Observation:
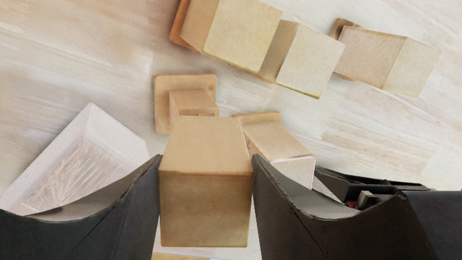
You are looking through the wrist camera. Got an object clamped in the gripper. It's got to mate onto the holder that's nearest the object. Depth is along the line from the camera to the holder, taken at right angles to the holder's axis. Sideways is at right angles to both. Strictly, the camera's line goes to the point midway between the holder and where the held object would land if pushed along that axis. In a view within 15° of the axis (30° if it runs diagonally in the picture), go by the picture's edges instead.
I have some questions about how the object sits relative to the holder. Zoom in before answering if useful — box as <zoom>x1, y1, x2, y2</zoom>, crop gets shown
<zoom>140, 80, 320, 260</zoom>
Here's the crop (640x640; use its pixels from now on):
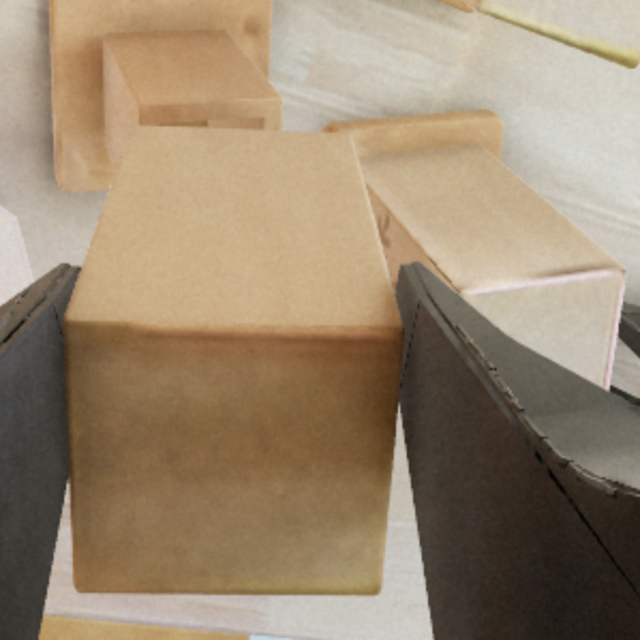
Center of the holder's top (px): [211, 167]
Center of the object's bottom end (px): [240, 231]
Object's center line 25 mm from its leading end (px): [238, 287]
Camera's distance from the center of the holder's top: 23.4 cm
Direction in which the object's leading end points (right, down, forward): [-0.06, -0.35, 0.93]
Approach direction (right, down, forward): [-0.32, -0.40, 0.86]
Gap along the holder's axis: 25.1 mm
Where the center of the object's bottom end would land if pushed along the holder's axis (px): [210, 179]

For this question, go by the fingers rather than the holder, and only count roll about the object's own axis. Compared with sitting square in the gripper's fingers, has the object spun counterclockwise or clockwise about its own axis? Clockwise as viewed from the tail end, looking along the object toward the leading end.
Clockwise

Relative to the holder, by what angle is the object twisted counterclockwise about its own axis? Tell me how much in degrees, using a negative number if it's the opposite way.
0

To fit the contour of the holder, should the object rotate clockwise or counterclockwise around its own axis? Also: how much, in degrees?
0 deg

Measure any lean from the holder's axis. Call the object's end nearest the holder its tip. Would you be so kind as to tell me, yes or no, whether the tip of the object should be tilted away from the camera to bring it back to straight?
No

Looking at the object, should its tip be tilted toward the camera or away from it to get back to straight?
toward

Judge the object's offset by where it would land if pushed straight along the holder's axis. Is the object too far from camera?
Yes
